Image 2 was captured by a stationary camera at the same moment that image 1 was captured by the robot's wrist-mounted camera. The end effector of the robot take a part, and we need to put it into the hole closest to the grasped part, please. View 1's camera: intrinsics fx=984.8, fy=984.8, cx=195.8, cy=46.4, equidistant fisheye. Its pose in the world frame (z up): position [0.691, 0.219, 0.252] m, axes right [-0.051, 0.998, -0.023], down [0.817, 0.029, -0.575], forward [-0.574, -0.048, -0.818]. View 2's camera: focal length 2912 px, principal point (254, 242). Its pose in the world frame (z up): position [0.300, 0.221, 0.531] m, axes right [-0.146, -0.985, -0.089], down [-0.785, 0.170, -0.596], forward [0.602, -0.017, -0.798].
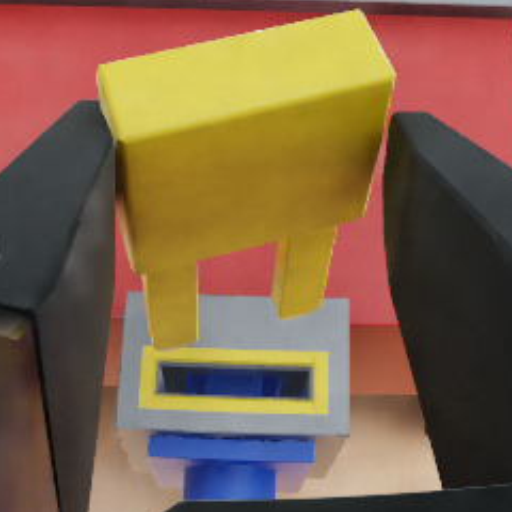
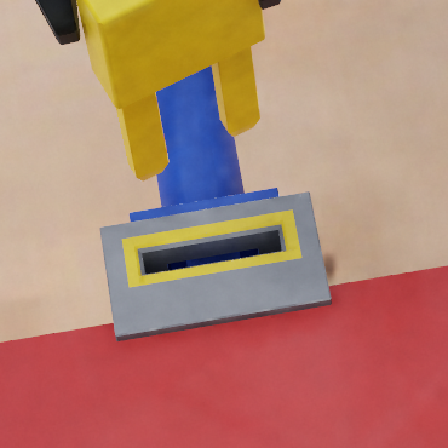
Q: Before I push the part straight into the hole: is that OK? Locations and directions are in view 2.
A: No. Tilt the part's rear end 7° to the far side, pivoting on its leading end. Roll it 19° clockwise, as seen from its rear end. Then push it straight in.
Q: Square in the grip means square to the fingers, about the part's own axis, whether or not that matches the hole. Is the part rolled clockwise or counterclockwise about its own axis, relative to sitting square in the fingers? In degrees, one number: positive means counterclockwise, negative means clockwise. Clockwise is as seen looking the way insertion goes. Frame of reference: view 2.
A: 15
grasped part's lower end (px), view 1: (234, 329)
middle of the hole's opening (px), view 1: (234, 380)
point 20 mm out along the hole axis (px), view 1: (235, 347)
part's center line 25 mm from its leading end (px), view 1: (238, 247)
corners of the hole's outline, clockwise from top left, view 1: (157, 360), (313, 365), (313, 399), (154, 394)
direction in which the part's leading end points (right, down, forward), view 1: [0.01, 0.67, 0.74]
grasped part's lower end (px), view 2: (196, 151)
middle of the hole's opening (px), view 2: (211, 248)
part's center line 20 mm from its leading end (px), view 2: (186, 94)
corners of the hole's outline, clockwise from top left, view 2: (137, 247), (280, 222), (285, 249), (141, 274)
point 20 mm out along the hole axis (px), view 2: (200, 185)
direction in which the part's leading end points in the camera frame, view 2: [0.07, 0.49, 0.87]
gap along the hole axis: 30.0 mm
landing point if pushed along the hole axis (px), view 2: (212, 247)
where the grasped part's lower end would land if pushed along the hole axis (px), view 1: (232, 381)
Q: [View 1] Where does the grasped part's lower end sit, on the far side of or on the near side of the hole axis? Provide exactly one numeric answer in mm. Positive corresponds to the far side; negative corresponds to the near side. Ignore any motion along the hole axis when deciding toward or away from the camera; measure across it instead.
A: -0.3
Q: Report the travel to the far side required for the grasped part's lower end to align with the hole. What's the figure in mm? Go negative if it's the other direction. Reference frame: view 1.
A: 0.3
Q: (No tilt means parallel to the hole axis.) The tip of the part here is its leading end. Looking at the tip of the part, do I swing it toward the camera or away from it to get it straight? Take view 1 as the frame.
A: Away
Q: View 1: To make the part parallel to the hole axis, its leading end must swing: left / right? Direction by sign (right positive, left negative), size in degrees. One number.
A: 0
